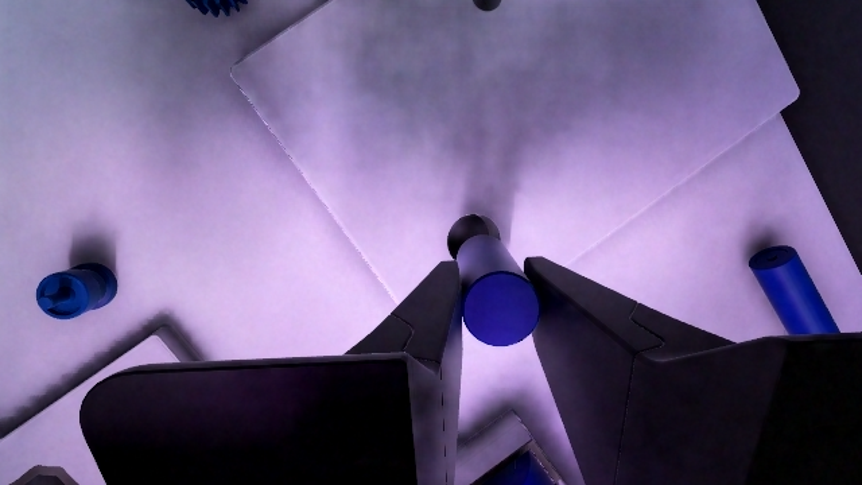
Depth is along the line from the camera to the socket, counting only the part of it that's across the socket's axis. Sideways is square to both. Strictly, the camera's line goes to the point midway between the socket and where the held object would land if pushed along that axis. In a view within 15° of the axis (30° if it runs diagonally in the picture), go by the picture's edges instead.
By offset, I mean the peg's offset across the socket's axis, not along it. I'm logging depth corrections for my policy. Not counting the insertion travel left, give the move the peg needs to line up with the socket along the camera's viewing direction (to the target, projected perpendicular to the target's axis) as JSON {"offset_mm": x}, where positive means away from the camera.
{"offset_mm": -4.3}
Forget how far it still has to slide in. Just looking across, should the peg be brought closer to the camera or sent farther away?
closer
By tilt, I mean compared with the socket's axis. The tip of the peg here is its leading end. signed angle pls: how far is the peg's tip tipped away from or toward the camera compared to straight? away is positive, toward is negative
+7°
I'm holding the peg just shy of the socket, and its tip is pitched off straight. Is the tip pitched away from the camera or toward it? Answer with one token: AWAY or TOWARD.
AWAY
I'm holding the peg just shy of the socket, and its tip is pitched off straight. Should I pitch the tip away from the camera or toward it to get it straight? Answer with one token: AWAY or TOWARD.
TOWARD
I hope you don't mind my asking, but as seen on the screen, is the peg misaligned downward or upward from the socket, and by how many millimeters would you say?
Downward, 3.8 mm
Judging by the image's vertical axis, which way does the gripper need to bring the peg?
Up
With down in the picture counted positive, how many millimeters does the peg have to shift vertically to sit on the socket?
-3.8 mm
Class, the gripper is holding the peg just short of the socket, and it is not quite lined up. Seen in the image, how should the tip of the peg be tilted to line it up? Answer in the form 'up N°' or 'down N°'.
down 7°
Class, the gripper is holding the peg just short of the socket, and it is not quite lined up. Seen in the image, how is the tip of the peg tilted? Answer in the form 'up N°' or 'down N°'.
up 7°
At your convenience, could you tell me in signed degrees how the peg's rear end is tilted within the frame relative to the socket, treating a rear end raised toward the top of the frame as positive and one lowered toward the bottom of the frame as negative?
-7°
